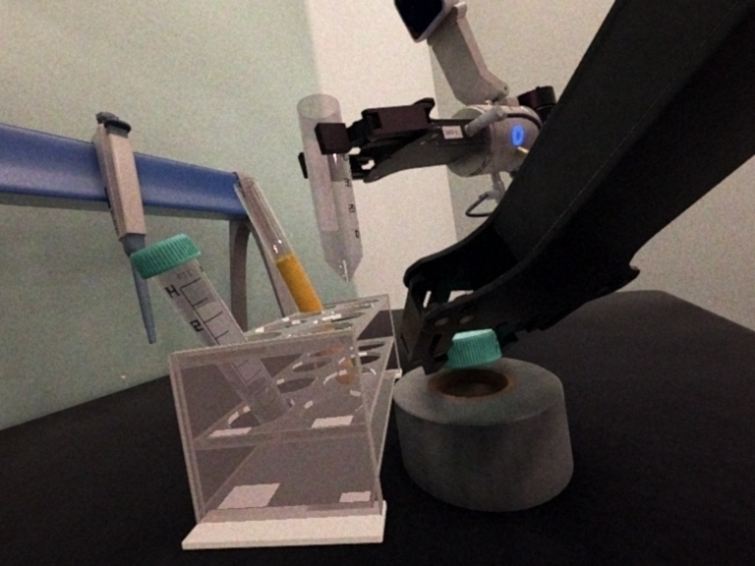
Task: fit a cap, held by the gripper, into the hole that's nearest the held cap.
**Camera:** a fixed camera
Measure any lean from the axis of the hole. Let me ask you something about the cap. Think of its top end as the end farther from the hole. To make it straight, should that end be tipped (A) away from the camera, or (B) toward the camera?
B
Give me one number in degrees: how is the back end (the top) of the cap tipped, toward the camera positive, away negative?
-9°
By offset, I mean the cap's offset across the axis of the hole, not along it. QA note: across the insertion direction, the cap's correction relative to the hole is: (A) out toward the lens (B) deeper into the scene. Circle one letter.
A
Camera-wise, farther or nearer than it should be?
Farther
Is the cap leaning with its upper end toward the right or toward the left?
Its upper end is leaning toward the left.
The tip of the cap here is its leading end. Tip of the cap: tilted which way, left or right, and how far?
5° to the right
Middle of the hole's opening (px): (470, 381)
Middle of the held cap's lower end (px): (468, 360)
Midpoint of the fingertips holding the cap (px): (456, 350)
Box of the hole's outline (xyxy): [434, 368, 508, 397]
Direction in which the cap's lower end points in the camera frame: [0.20, 0.97, -0.14]
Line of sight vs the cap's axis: 80°
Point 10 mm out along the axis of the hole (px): (467, 361)
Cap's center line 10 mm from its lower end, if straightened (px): (465, 342)
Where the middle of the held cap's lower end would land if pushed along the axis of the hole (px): (470, 371)
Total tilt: 10°
